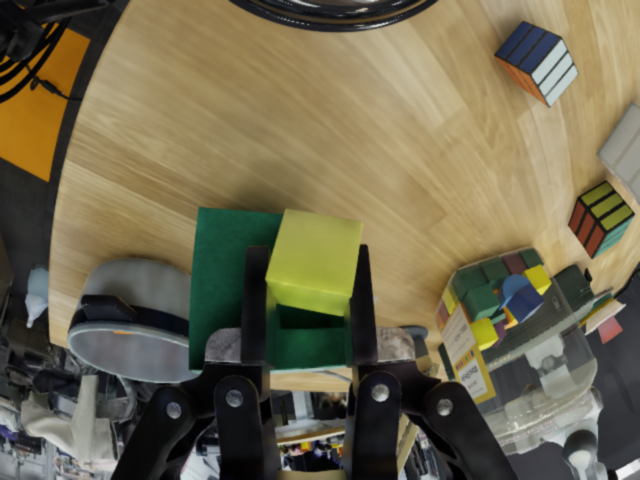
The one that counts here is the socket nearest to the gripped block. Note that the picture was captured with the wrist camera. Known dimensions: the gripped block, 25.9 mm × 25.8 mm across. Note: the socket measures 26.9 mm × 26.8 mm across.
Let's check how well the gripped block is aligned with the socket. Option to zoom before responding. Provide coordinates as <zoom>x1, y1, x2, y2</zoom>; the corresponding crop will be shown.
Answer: <zoom>240, 230, 390, 380</zoom>
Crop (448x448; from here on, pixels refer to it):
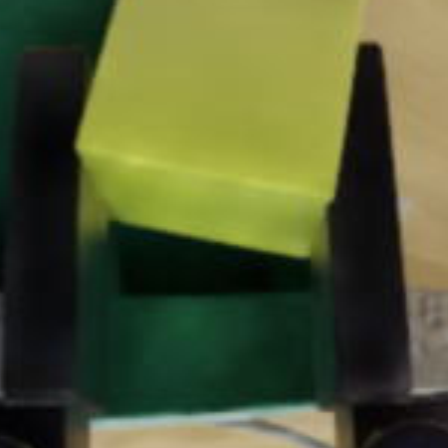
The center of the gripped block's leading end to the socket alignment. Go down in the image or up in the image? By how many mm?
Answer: Down, 4.6 mm
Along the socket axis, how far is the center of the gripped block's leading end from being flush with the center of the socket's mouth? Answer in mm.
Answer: 7.5 mm
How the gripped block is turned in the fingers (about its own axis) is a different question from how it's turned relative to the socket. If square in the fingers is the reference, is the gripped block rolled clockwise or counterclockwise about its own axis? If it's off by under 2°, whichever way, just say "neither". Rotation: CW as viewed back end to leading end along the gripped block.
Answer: Clockwise
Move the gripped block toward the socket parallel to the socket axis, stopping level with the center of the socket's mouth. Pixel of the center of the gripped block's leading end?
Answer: (209, 164)
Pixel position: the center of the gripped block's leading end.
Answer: (226, 145)
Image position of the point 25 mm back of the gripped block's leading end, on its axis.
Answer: (227, 62)
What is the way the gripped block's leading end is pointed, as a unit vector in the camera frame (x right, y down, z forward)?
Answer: [-0.02, 0.46, 0.89]
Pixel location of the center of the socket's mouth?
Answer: (212, 197)
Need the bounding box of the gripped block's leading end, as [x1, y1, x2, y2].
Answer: [105, 40, 339, 260]
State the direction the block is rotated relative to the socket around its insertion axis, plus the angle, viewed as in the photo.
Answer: clockwise, 17°
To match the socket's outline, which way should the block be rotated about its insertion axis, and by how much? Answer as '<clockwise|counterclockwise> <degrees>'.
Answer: counterclockwise 17
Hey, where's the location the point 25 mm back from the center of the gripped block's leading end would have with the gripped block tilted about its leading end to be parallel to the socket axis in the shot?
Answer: (301, 63)
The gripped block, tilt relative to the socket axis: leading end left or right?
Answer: Right
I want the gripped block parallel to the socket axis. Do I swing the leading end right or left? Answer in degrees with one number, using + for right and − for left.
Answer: -18
